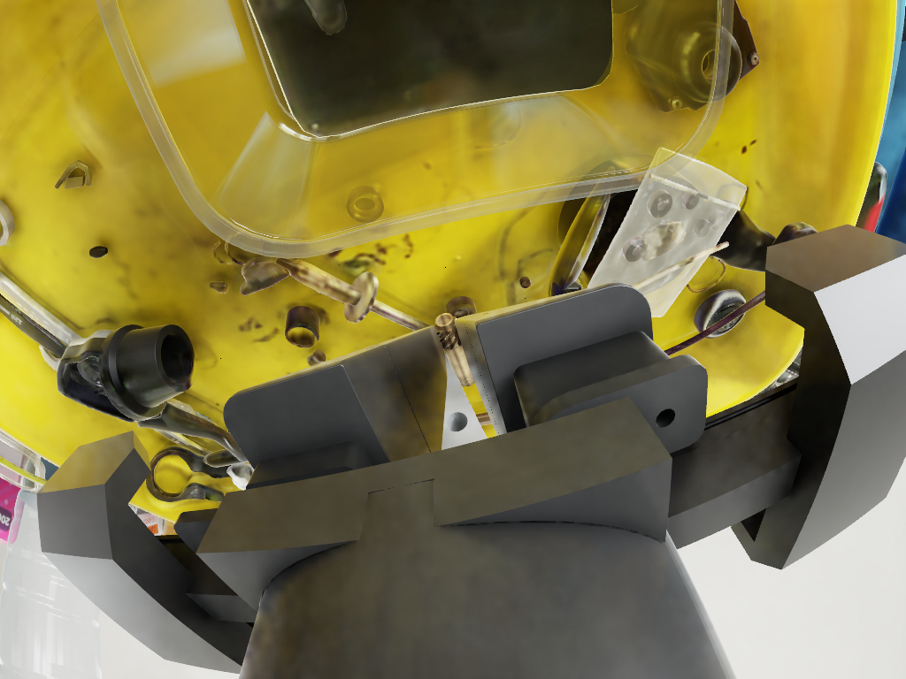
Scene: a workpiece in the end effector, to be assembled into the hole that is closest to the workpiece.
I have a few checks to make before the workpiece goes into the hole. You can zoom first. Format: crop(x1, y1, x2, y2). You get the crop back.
crop(420, 300, 580, 460)
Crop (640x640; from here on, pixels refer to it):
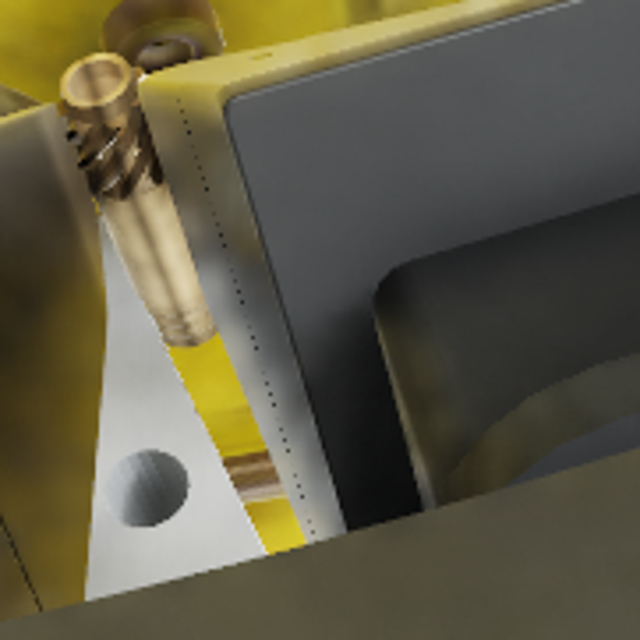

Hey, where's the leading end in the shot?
(189,319)

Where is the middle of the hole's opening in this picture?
(146,488)

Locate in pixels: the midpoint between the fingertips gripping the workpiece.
(128,127)

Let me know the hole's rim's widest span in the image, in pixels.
88 px

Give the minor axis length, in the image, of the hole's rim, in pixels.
76 px

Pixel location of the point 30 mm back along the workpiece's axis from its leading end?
(105,104)

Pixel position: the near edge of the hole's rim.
(161,524)

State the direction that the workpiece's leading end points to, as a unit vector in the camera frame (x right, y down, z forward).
[0.25, 0.65, 0.71]

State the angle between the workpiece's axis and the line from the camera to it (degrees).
39°

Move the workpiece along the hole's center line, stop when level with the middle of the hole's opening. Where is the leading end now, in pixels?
(212,377)

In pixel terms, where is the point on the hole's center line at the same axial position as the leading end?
(119,434)

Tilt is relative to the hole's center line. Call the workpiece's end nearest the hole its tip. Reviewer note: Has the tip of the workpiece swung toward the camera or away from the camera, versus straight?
The tip has swung 4° toward the camera.

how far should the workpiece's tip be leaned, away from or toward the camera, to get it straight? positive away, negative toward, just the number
+4°

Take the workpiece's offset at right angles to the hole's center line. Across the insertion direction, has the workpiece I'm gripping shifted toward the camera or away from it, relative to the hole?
It has shifted away from the camera.

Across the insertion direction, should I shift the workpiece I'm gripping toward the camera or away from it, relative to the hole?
I should shift it toward the camera.
